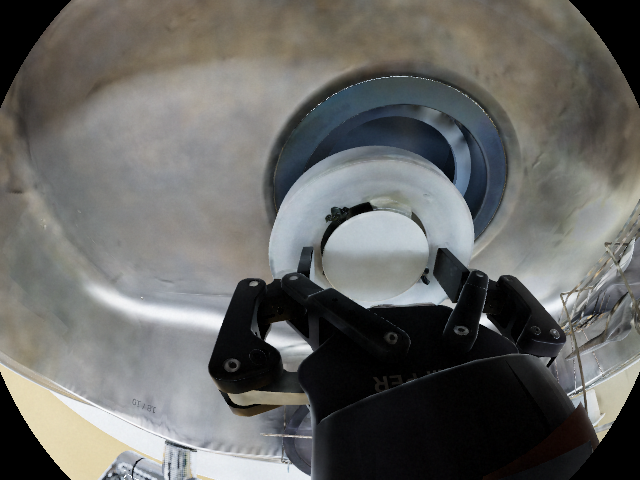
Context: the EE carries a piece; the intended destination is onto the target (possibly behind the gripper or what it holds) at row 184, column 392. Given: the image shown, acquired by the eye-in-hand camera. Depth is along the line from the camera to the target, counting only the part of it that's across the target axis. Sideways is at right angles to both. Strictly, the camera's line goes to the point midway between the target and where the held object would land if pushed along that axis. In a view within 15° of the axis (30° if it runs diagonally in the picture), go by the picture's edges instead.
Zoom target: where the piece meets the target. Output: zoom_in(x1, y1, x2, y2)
zoom_in(220, 10, 560, 350)
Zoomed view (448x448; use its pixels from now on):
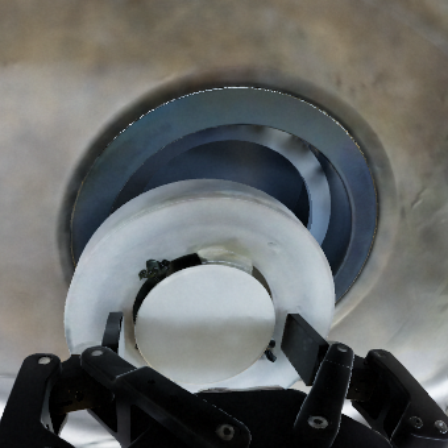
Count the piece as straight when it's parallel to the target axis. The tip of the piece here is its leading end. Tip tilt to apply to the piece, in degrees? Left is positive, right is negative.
-5°
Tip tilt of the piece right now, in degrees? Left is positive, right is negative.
+5°
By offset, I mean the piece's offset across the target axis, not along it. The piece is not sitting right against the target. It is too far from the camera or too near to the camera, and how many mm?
Too far from the camera, by 11.4 mm.
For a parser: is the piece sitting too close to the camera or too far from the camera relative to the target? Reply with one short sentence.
It is too far from the camera.
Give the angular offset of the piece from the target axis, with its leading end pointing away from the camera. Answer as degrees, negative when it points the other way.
15
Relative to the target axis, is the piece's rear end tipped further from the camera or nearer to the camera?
Nearer
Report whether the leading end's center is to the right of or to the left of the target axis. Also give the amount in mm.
Left, 26.8 mm
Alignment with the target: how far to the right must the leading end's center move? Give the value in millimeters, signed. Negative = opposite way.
26.8
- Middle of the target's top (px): [227, 230]
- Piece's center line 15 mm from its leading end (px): [208, 327]
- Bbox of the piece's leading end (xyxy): [71, 179, 320, 400]
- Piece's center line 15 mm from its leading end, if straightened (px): [207, 333]
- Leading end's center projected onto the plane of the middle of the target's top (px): [192, 254]
